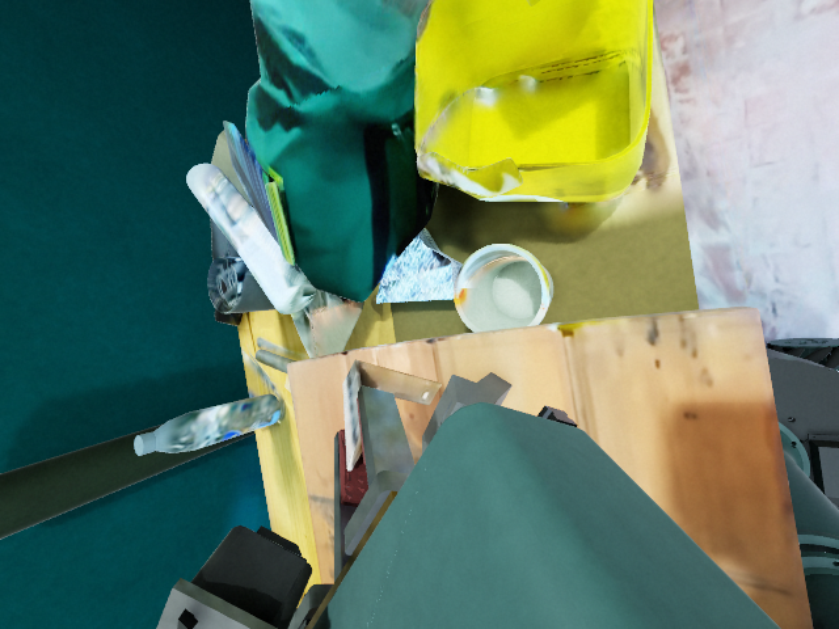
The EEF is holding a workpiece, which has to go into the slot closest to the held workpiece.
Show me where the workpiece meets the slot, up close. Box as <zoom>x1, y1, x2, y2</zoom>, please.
<zoom>330, 340, 490, 500</zoom>
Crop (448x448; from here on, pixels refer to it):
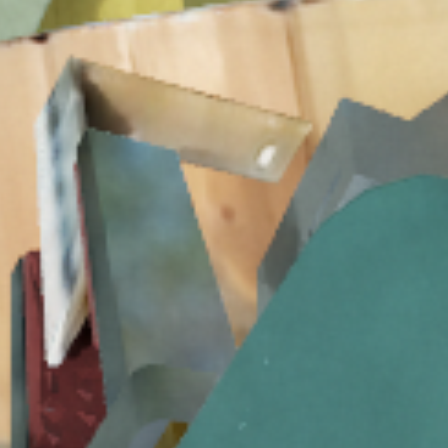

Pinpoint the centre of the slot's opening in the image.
(324, 203)

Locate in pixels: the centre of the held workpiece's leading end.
(294, 153)

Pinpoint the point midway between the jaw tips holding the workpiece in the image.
(93, 215)

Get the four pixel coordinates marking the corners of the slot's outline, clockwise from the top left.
(339, 167), (340, 176), (308, 240), (307, 230)

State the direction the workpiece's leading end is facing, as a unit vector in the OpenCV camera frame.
[0.85, 0.33, 0.40]

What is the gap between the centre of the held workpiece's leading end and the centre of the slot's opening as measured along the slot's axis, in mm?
12 mm

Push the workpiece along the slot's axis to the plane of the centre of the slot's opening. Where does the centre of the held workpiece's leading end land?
(340, 169)

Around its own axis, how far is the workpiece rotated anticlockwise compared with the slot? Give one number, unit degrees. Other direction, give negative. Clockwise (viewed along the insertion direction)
0

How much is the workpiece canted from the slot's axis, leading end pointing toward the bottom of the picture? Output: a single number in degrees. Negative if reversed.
-3

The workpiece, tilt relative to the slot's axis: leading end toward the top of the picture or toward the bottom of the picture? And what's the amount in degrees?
up, 3°

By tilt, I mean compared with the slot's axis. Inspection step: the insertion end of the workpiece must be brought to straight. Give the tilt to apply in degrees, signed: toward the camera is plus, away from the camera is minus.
17°

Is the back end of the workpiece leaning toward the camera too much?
Yes

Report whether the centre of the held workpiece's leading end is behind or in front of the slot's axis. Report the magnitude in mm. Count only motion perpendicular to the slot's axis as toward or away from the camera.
Unclear from this view: probably between 7 mm in front and 7 mm behind. I'd look again from closer, or from another side.

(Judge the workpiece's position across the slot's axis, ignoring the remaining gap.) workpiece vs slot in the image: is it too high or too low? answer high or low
high
